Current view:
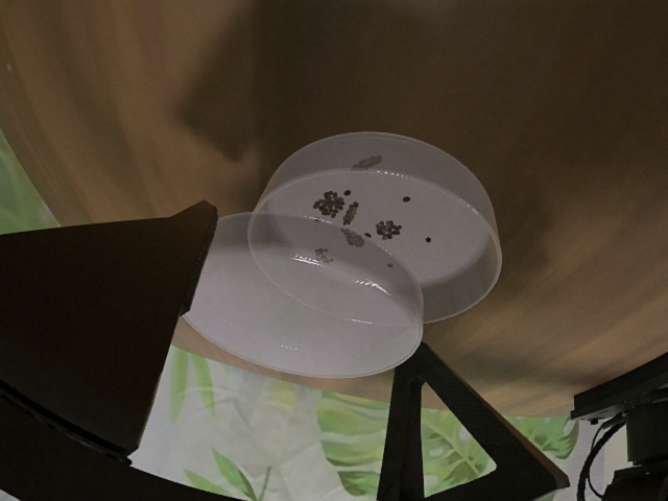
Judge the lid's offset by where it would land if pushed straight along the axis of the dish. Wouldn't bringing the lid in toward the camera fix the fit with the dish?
Yes
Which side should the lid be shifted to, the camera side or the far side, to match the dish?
The camera side, 17.3 mm.
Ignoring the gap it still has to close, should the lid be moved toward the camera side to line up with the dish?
Yes
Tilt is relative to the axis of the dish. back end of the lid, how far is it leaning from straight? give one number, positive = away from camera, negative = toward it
-4.9°
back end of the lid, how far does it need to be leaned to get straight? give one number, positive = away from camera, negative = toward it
+4.9°
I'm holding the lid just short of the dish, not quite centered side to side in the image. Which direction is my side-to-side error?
Leftward.
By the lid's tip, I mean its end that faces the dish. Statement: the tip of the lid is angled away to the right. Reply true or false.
false
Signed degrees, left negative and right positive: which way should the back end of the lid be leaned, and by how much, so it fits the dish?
-2.6°
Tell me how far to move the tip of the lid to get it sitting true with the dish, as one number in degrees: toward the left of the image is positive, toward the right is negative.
-2.6°
